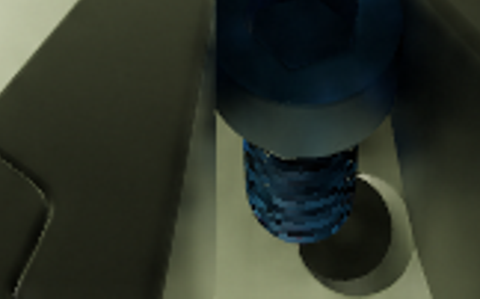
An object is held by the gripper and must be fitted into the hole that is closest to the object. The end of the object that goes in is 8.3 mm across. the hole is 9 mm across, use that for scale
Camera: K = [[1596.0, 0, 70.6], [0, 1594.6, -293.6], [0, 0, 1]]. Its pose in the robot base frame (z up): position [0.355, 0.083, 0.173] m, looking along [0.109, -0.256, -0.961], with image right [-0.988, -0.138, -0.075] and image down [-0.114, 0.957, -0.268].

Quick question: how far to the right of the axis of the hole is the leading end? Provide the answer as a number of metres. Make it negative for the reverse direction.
-0.0044
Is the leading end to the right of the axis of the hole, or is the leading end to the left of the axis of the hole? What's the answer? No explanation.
Left
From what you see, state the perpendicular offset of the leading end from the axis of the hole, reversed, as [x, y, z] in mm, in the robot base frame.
[-4.9, 2.7, 0.0]
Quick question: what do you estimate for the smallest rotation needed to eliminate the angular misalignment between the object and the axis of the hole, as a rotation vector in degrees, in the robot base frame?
[-23, -6, 0]
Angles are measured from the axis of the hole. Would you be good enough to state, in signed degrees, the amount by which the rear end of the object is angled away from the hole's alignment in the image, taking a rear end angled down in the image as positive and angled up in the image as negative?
-24.0°
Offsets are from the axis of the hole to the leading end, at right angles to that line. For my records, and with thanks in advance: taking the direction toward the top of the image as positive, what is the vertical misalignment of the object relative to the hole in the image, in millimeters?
+3.3 mm
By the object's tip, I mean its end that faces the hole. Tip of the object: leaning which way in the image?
Right
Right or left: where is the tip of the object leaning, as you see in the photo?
right
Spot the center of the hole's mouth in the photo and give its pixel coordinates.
(355, 234)
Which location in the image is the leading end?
(299, 190)
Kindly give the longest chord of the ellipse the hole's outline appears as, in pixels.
122 px
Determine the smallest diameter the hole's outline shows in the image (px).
114 px
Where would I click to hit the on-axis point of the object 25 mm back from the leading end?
(301, 34)
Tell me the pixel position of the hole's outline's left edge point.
(297, 233)
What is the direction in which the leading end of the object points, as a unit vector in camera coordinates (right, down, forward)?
[0.11, 0.63, 0.77]
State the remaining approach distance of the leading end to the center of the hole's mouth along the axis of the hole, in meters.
Hard to tell when looking along the axis: about 0.0000 to 0.0110 m. A side view would help.
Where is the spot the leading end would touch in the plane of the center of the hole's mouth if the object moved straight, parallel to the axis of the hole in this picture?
(296, 189)
